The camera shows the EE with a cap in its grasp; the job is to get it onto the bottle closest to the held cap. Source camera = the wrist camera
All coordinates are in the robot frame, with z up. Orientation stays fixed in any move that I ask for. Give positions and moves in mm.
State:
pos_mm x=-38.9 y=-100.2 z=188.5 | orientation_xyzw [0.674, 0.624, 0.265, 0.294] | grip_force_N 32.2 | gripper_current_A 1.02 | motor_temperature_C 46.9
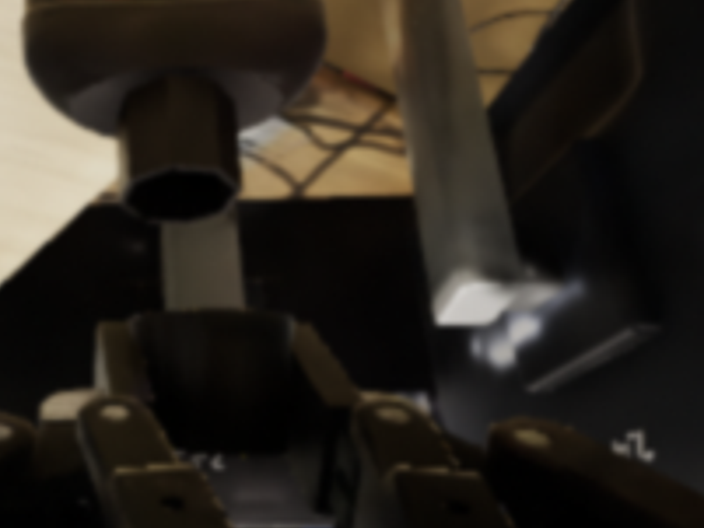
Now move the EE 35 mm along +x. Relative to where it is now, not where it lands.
x=35.0 y=0.0 z=0.0
